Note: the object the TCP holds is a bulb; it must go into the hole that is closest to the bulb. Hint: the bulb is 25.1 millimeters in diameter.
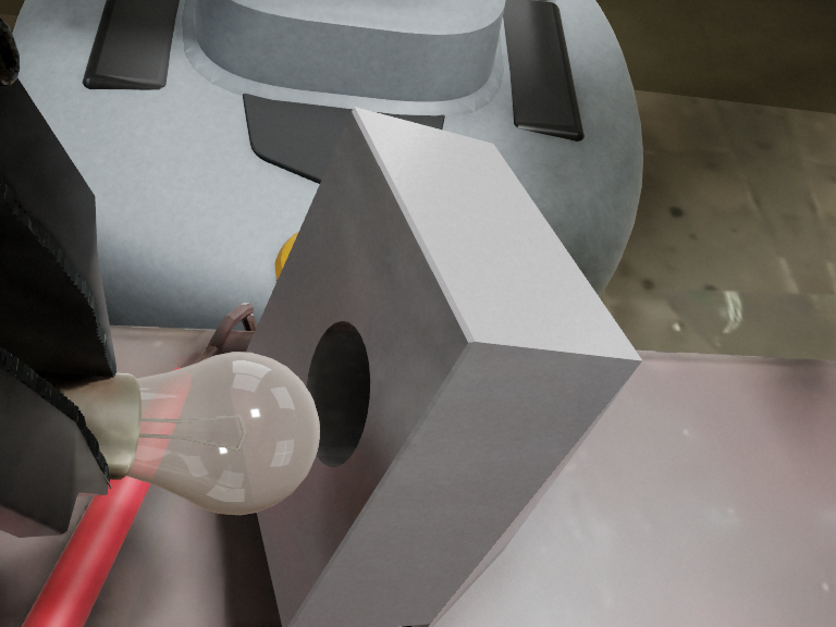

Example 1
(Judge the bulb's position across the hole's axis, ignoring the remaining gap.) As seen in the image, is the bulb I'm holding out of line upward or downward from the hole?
downward
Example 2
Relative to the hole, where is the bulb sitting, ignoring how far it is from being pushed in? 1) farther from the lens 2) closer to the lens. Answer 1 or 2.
2
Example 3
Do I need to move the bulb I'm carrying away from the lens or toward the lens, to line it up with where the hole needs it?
I need to move it away from the lens.
